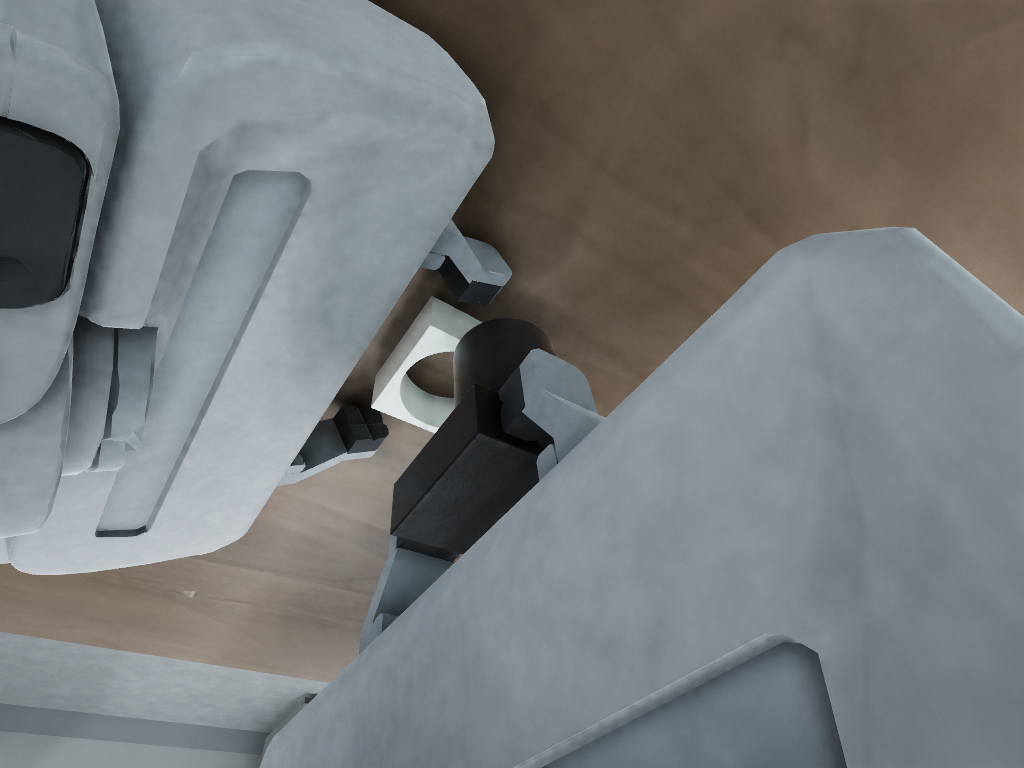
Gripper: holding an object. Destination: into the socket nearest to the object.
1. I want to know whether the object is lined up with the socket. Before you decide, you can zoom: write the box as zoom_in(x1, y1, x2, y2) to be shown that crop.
zoom_in(340, 110, 820, 590)
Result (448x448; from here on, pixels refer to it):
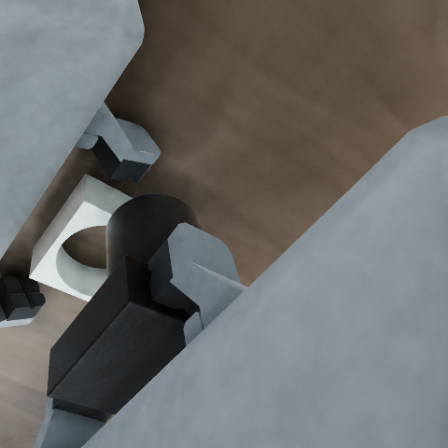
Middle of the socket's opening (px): (105, 263)
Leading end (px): (153, 232)
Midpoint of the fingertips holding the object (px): (130, 309)
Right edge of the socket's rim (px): (153, 260)
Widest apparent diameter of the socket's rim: 97 px
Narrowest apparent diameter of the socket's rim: 72 px
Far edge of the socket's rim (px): (108, 297)
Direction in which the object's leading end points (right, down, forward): [-0.10, -0.66, 0.74]

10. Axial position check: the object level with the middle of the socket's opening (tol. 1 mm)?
No
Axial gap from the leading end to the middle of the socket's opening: 9.7 mm
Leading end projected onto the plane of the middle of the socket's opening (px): (151, 216)

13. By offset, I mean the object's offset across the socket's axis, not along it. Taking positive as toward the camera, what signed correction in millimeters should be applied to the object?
-23.6 mm

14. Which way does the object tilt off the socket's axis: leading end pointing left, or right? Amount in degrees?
Left, 0.7°

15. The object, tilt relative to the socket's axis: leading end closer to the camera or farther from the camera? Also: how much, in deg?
Closer, 0.3°
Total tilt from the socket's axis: 0.8°
